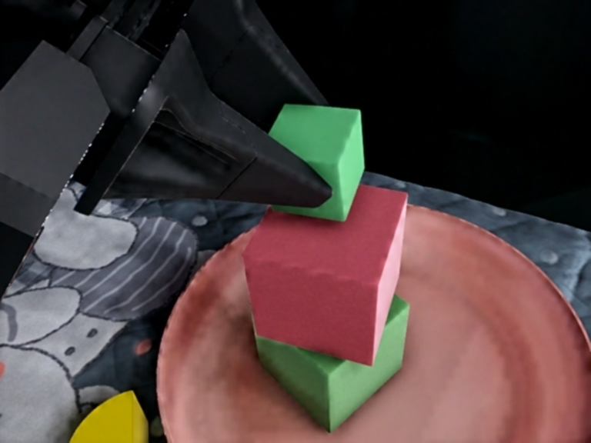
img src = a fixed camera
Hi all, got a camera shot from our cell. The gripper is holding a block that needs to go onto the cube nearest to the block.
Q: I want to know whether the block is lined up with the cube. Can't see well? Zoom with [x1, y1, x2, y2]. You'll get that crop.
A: [150, 50, 470, 370]
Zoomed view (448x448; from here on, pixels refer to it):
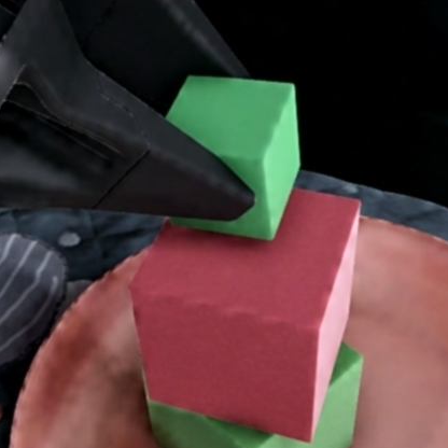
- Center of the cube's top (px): (249, 239)
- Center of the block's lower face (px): (236, 194)
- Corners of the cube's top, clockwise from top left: (194, 169), (362, 198), (319, 329), (126, 285)
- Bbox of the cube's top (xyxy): [126, 169, 362, 329]
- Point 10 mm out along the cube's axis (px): (249, 211)
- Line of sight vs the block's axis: 45°
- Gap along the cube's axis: 5 mm
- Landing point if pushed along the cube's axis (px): (237, 209)
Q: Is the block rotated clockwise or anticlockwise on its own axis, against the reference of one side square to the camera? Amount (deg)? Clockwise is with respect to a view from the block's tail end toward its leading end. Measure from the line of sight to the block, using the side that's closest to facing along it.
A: Clockwise, 24°
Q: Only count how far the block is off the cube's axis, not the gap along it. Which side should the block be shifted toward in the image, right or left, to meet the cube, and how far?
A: Right, 3 mm
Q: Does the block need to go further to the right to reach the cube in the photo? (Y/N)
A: Y
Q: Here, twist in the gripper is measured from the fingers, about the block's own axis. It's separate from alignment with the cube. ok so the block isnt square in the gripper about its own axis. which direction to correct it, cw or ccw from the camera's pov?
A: ccw
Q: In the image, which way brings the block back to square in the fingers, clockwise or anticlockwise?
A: anticlockwise
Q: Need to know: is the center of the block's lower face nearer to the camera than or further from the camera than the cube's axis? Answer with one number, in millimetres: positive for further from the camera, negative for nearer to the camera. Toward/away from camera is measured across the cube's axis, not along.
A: 13
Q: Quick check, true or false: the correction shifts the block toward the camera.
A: True
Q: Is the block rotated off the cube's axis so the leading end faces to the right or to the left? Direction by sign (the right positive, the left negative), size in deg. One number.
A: 5
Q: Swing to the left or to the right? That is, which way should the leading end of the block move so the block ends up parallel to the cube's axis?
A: Left
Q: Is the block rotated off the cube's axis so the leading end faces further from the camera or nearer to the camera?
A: Further
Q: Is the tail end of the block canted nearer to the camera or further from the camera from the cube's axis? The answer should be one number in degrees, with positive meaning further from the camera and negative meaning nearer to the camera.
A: -6
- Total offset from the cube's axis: 13 mm
